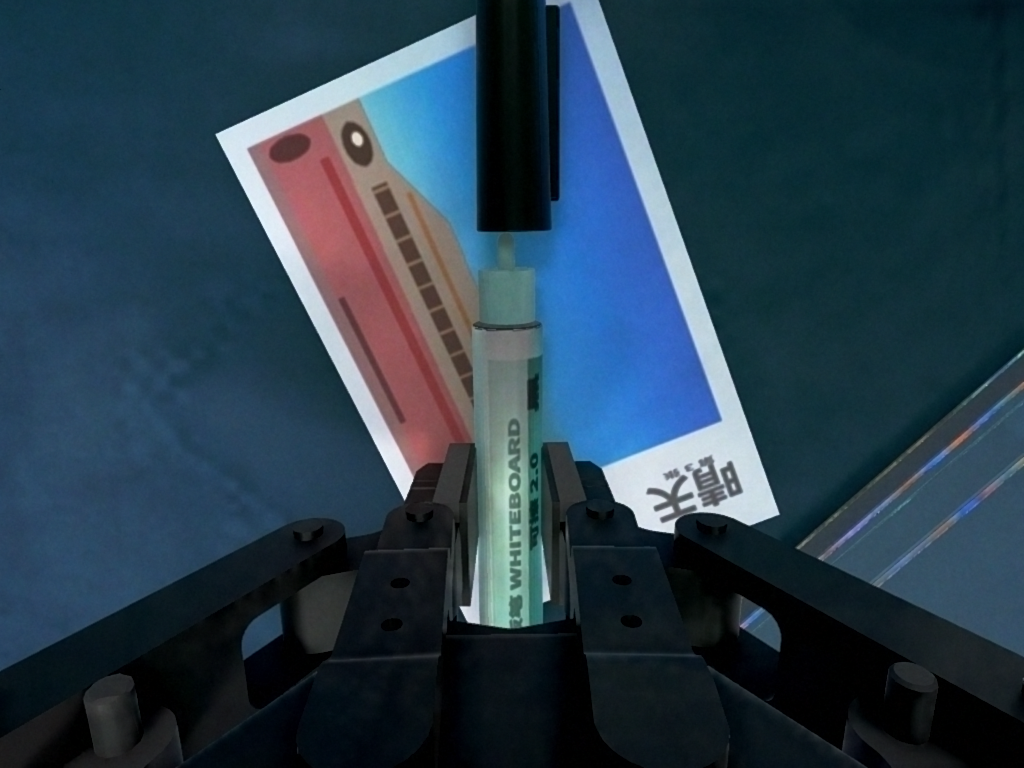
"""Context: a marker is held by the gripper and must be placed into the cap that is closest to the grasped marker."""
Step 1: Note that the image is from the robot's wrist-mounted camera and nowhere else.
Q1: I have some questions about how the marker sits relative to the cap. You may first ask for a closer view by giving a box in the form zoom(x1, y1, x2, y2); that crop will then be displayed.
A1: zoom(360, 180, 610, 430)
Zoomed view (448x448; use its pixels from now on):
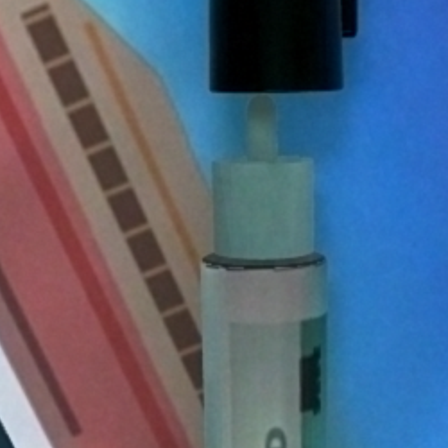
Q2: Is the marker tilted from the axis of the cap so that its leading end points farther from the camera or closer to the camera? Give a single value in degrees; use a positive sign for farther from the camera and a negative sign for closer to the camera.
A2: 1
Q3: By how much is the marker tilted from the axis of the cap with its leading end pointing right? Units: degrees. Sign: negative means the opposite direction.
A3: 0
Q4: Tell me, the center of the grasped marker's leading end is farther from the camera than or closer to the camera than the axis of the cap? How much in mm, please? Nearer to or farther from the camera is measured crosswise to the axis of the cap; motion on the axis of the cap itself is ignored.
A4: Can't tell exactly from this view: somewhere between 6 mm closer and 22 mm farther. I'd look again from closer, or from another side.
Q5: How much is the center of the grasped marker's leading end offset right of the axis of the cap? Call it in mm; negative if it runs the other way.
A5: -2
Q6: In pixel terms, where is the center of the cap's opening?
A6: x=276, y=90
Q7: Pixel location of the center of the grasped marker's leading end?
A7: x=261, y=94
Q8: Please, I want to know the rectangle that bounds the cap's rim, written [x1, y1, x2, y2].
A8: [219, 89, 333, 93]
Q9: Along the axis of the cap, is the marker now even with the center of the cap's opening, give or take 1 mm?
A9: yes
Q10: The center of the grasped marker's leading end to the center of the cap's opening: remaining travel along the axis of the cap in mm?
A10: 0 mm
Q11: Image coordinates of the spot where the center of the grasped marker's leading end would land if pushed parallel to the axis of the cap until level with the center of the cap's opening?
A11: x=261, y=91
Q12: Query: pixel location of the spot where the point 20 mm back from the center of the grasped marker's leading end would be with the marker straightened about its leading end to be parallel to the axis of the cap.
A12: x=264, y=257
